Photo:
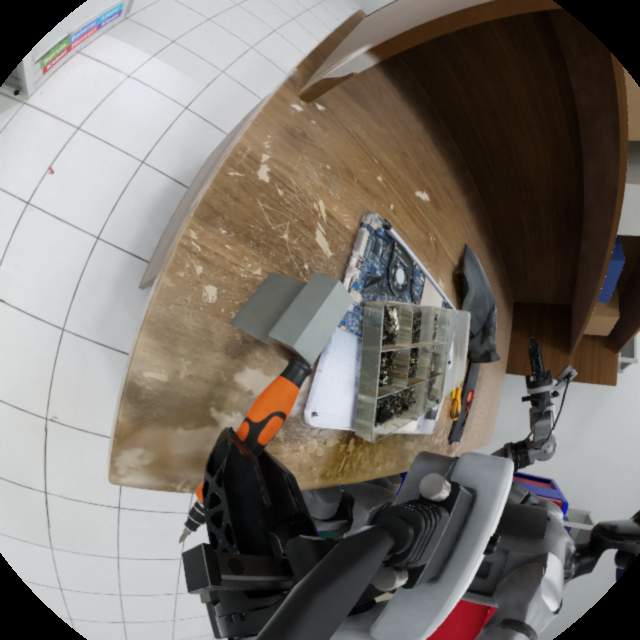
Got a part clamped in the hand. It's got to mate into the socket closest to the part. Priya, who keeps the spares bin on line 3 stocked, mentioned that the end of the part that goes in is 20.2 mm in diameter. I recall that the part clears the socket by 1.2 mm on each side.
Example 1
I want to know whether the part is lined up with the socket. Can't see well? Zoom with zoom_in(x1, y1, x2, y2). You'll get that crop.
zoom_in(220, 320, 370, 470)
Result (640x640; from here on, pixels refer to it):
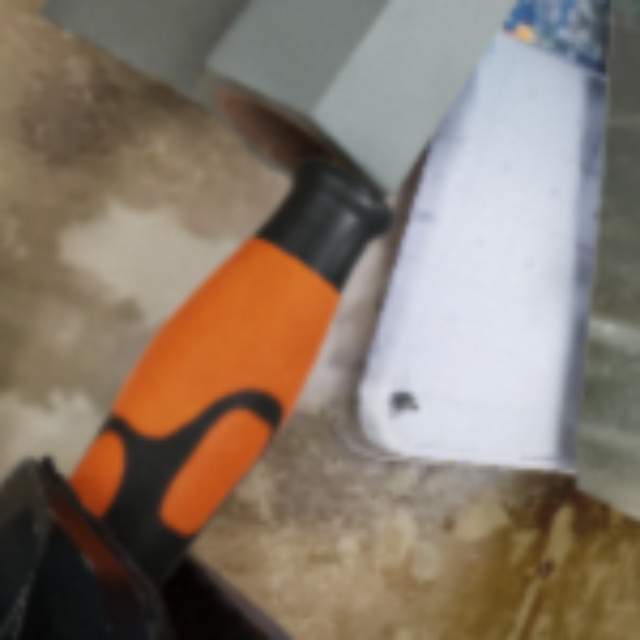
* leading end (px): (351, 183)
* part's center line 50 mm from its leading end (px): (144, 491)
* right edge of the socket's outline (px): (351, 188)
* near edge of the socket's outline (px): (297, 125)
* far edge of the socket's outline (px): (278, 161)
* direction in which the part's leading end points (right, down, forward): [0.52, -0.75, 0.40]
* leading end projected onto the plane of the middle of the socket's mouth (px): (361, 169)
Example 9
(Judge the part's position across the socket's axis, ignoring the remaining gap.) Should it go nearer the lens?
No
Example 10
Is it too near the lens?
Yes
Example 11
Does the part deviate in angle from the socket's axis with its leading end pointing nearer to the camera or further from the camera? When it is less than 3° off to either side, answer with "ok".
ok
